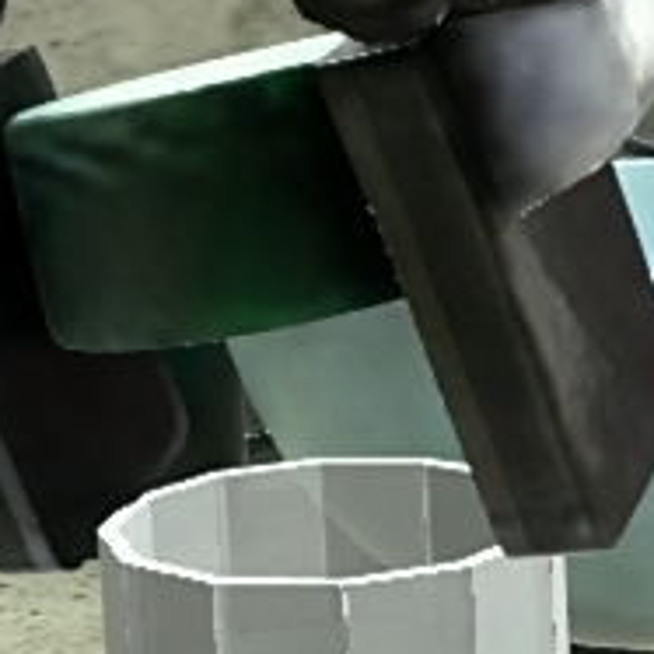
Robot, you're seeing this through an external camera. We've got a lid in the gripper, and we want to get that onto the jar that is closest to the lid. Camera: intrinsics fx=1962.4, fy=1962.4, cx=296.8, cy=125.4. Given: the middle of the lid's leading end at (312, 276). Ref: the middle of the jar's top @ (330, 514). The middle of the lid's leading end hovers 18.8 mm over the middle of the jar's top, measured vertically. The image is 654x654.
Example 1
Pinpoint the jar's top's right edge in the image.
(559, 501)
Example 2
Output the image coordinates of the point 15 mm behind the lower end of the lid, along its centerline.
(268, 89)
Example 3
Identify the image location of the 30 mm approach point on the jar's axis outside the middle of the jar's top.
(308, 133)
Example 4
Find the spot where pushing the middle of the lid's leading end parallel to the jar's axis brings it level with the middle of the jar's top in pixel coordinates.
(326, 515)
